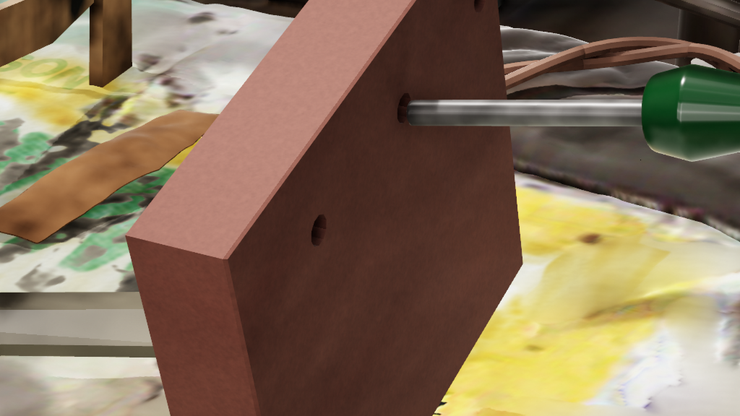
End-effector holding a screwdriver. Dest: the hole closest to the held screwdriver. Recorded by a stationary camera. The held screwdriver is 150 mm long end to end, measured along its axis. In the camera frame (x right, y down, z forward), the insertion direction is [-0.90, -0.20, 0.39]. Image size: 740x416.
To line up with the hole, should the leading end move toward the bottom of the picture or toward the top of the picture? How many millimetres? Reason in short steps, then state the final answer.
Leading end at (410, 112), hole at (403, 108)
Gap along the axis ≈ 1.3 mm
Pushed straight in, it lands at (404, 111)
Its miss has a component of 3.2 px toward the bottom of the picture
Scale that way ≈ 5.14 px/mm
Offset = 3.2 / 5.14 = 0.6 mm
So: up, 0.6 mm
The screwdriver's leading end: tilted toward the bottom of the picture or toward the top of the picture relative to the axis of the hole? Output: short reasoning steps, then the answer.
Leading end at (410, 112)
50 mm back along its center line: (657, 113)
If it were straight, that would be at (653, 163)
The difference has a component of 50.0 px toward the top of the picture
At about 5.4 px/mm, that's 50.0 / 5.4 = 9.3 mm
Its back end leans asin(9.3 / 50) = 11° that way, so its leading end points toward the bottom of the picture
So: down
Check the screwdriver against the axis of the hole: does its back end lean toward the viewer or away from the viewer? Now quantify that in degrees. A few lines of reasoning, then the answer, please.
If it were straight, the screwdriver would be seen about 67° from end-on
It's seen about 66° from end-on
Its back end leans 67 - 66 = 1° toward the viewer, so its leading end points away from the viewer
So: toward, 1°
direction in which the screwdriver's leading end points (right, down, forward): [-0.91, -0.02, 0.42]
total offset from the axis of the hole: 0.9 mm
